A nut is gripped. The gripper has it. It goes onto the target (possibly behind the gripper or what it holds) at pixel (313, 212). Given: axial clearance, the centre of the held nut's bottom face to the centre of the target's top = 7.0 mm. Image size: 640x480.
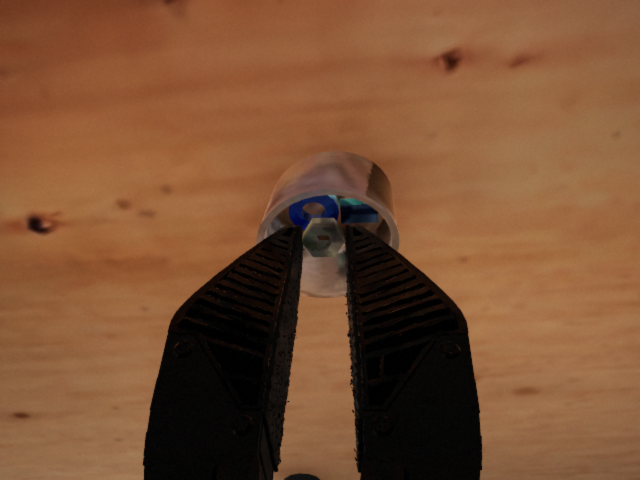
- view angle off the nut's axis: 35°
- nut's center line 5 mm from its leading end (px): (323, 242)
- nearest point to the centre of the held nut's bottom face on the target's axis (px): (313, 226)
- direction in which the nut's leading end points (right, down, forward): [0.04, -0.58, 0.81]
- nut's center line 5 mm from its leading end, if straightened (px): (323, 243)
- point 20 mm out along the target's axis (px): (312, 255)
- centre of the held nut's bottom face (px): (323, 233)
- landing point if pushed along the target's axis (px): (323, 219)
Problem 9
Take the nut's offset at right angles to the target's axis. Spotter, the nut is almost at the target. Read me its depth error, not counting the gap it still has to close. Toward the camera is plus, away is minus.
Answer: -2.4 mm
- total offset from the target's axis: 4.1 mm
